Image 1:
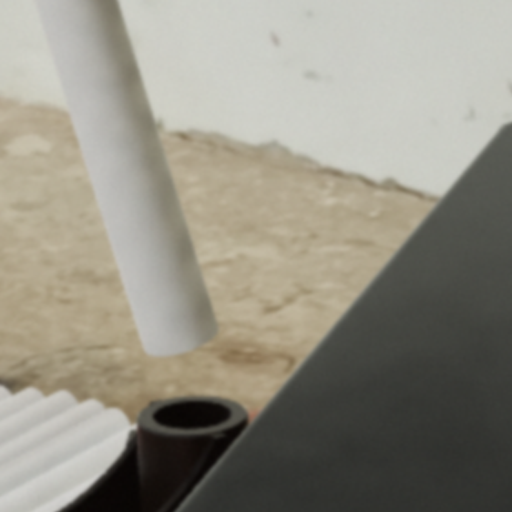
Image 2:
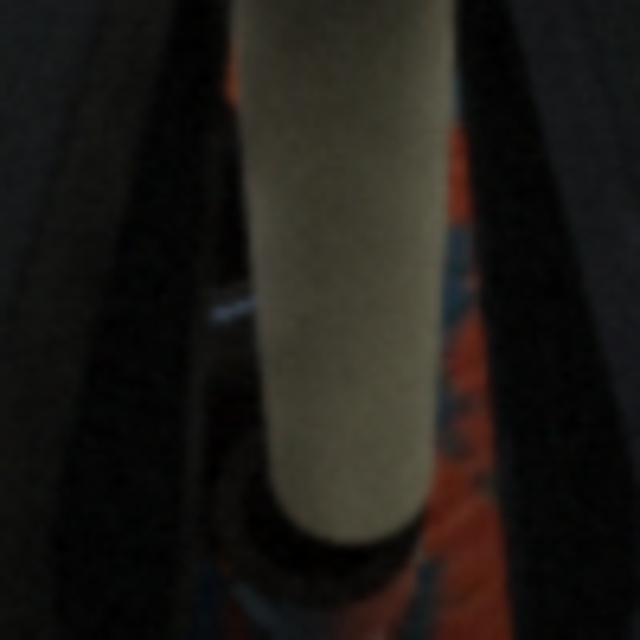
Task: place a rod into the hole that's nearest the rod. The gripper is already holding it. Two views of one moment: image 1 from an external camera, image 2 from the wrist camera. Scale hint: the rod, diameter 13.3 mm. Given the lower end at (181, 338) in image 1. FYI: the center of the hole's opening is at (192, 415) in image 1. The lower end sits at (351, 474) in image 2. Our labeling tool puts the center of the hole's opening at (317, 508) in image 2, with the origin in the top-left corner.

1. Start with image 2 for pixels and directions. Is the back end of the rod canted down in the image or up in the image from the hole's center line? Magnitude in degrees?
13° up
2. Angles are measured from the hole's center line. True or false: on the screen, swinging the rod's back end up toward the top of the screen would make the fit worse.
True
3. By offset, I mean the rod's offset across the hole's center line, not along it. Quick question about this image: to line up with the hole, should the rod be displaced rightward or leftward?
It should be displaced leftward.
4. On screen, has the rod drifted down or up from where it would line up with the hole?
Up
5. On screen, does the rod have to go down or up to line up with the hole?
Down
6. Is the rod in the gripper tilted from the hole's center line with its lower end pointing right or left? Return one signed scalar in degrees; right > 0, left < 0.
0
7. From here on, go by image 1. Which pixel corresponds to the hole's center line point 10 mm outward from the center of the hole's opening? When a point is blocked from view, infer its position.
(188, 361)
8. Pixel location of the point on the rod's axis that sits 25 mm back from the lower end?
(140, 206)
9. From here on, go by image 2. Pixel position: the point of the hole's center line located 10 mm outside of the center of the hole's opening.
(314, 488)
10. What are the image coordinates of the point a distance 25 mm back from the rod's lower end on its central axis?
(349, 342)
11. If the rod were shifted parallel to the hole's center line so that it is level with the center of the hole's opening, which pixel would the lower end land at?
(353, 502)
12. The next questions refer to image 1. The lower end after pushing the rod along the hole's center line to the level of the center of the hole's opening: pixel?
(185, 409)
